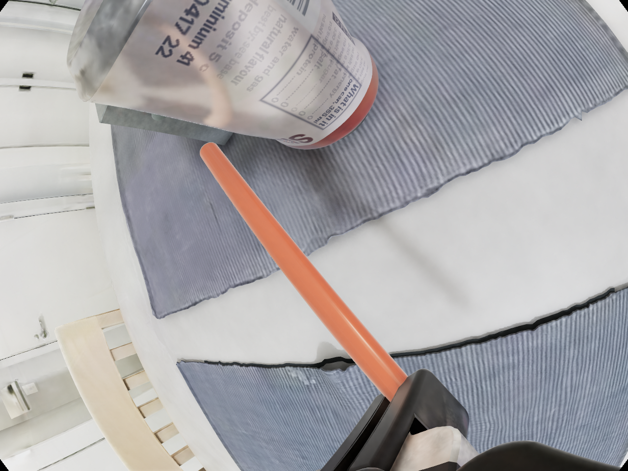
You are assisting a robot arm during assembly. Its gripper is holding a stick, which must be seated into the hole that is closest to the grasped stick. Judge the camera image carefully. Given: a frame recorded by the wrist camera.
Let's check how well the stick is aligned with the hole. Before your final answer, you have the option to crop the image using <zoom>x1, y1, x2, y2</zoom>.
<zoom>120, 30, 280, 190</zoom>
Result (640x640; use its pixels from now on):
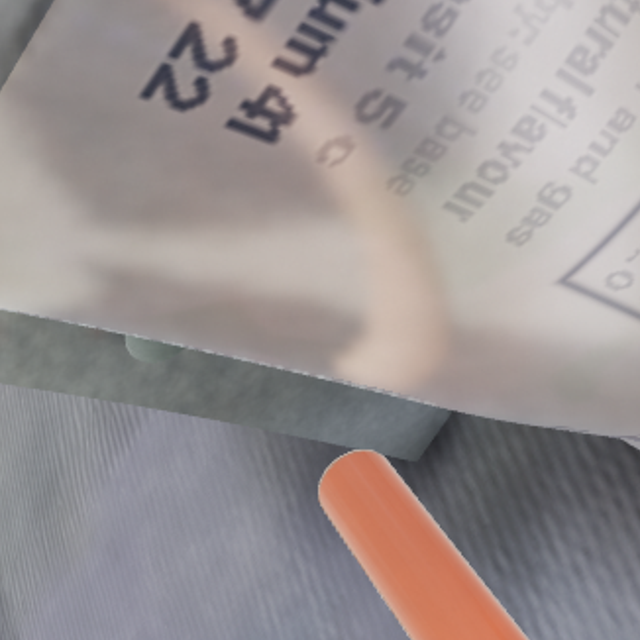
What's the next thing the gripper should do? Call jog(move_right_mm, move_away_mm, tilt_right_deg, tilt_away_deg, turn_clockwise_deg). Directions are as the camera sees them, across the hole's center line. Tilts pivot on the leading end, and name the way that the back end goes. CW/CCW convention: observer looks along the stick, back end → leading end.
jog(-8.9, 5.1, 0, 10, 0)
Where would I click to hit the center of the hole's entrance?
(162, 329)
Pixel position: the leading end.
(353, 482)
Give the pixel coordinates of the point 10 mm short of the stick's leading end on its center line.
(392, 535)
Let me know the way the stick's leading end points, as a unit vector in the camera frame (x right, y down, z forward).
[-0.61, -0.70, 0.37]
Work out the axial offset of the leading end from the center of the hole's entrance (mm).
47.8
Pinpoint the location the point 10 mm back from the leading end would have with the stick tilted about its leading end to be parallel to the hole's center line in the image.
(398, 545)
